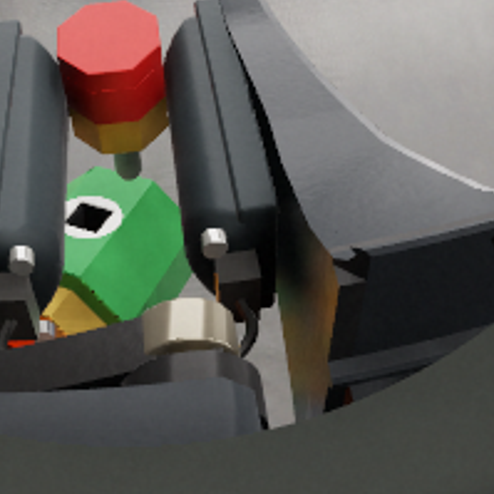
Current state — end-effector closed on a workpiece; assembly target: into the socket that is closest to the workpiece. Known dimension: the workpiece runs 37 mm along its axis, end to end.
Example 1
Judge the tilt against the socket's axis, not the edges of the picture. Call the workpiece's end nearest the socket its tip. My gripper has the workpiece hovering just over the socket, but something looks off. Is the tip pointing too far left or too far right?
Too far right.
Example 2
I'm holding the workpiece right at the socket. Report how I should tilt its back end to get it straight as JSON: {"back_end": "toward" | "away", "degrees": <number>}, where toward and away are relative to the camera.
{"back_end": "away", "degrees": 17.0}
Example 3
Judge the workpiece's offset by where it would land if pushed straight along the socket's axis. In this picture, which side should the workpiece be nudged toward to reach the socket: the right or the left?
It should be nudged toward the left.
